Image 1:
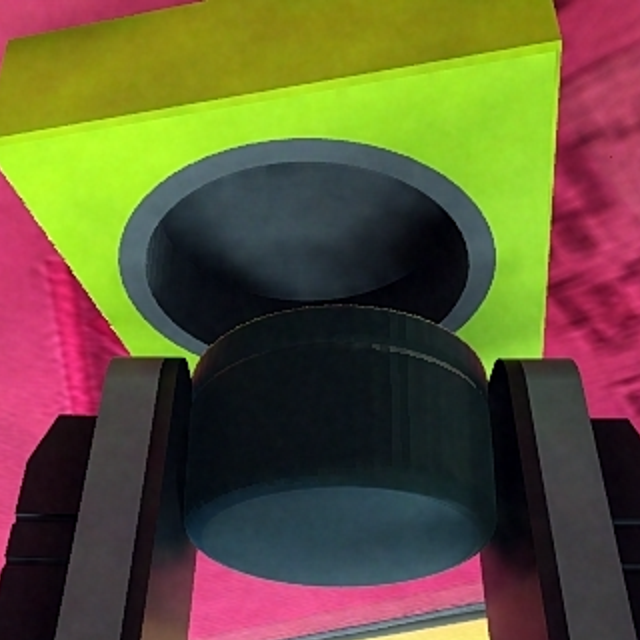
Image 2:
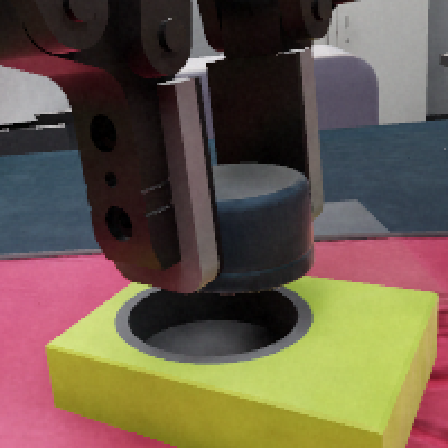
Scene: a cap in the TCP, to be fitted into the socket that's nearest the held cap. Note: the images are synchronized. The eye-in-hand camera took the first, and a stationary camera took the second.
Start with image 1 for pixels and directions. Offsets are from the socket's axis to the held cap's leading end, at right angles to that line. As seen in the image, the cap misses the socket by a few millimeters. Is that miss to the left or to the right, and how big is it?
To the right, 3.3 mm

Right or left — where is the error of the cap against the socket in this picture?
Right

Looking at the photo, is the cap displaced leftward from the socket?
No

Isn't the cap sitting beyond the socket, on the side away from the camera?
Yes

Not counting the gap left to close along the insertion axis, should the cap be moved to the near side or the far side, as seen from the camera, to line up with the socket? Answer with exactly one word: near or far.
near

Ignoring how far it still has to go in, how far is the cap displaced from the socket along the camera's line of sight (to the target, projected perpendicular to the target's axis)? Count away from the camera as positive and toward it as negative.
+4.4 mm
